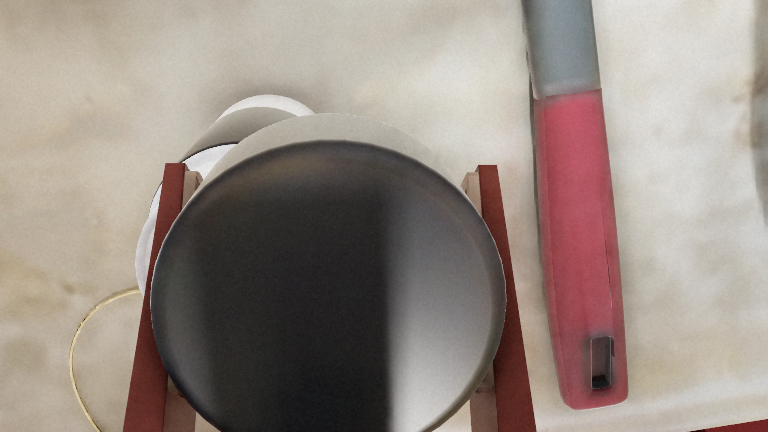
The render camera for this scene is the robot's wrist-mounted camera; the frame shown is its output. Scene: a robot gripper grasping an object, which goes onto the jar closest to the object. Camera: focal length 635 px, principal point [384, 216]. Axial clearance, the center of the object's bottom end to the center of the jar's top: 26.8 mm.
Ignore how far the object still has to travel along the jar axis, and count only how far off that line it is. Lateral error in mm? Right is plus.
17.9 mm

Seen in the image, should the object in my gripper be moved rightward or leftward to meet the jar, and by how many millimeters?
Leftward, 17.9 mm

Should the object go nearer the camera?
No
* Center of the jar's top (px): [233, 270]
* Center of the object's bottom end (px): [332, 257]
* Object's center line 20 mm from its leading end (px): [332, 311]
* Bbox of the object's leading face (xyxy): [184, 112, 475, 382]
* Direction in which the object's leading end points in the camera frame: [-0.08, -0.32, 0.94]
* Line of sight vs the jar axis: 25°
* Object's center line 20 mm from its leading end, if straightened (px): [332, 310]
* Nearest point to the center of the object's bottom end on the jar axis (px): [210, 331]
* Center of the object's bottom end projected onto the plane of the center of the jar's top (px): [332, 209]
